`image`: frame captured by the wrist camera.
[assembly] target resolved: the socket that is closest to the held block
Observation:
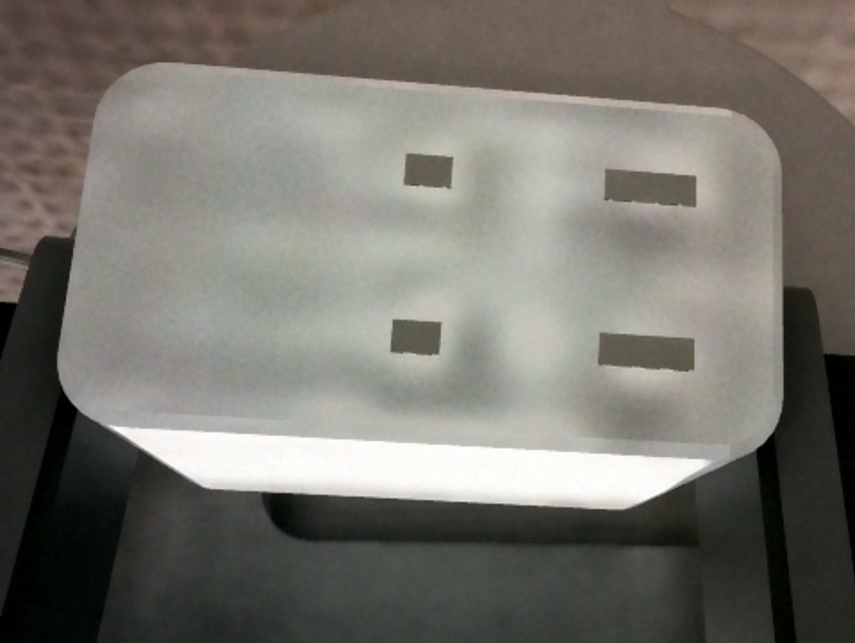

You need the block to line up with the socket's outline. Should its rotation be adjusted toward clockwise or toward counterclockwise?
It should be adjusted toward counterclockwise.
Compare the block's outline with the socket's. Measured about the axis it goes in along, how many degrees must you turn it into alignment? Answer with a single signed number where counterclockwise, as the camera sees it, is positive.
+2 degrees
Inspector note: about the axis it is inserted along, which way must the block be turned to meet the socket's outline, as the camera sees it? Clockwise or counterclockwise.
counterclockwise
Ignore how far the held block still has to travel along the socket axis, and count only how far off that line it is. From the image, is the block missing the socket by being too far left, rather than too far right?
Yes
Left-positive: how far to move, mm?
-11.5 mm
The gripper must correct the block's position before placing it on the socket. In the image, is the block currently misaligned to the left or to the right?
To the left
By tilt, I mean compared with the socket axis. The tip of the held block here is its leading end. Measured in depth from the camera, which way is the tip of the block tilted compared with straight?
Away from the camera
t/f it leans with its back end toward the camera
true
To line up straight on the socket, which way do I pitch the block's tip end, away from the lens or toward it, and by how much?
Toward the lens, 6°
